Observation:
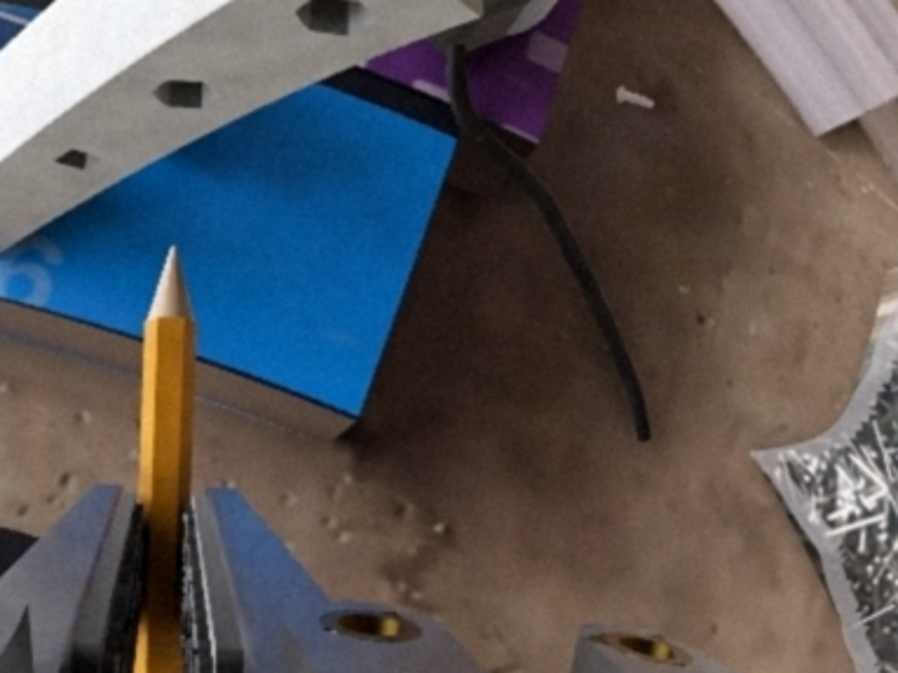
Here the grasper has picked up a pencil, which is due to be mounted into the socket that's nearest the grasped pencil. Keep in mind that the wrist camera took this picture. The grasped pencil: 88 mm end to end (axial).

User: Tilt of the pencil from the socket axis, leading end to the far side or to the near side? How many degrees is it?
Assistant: 5 degrees to the near side
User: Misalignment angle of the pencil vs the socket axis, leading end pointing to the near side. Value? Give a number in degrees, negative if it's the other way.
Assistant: 5
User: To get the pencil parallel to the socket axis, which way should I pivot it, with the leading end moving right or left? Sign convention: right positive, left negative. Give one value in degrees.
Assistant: 1
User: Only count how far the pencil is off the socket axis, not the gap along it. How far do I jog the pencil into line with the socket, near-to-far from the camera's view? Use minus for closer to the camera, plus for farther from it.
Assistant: +1.8 mm
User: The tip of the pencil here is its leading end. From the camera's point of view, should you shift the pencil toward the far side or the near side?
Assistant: The far side
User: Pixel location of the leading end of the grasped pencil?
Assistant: (173, 246)
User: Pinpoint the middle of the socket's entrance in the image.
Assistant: (185, 94)
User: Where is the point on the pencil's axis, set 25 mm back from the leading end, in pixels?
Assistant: (167, 406)
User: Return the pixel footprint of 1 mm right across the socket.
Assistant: 6.4
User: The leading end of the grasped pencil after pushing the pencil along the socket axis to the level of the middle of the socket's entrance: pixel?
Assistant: (183, 89)
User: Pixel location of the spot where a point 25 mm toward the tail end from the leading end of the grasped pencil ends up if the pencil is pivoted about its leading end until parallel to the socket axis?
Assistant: (164, 404)
